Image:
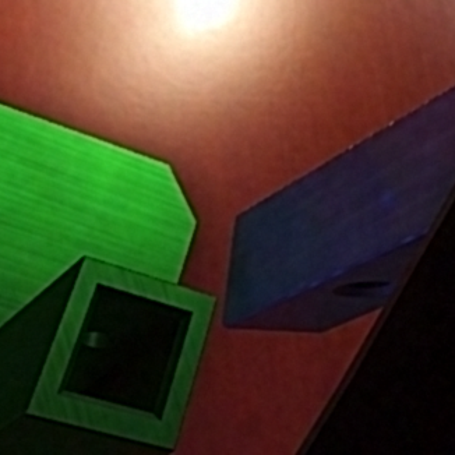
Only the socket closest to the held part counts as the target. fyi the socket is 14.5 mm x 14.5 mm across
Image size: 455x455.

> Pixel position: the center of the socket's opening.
(128, 351)
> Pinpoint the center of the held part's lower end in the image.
(269, 278)
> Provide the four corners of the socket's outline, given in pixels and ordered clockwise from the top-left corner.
(99, 287), (188, 314), (158, 416), (61, 391)
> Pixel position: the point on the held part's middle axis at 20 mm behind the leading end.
(342, 241)
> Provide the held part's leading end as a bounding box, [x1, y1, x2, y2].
[216, 223, 318, 333]
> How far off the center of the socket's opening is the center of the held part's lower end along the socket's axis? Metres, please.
0.0493 m
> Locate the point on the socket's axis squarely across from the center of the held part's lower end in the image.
(282, 239)
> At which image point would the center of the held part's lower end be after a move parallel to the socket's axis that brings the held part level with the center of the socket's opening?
(114, 387)
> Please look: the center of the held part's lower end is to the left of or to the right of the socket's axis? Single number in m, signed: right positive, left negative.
-0.0003
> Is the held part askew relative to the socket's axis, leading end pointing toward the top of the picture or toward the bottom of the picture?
Up
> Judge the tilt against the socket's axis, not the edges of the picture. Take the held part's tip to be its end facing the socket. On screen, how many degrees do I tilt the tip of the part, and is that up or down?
6.6°, down
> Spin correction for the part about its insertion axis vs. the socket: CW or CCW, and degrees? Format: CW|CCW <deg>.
CW 12.1
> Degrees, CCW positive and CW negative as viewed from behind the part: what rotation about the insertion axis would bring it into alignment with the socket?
-12.1°
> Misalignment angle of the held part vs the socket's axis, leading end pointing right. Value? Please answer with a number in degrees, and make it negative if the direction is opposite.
0.3
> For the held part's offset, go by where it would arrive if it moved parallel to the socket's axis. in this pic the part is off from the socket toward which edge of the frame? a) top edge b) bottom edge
b
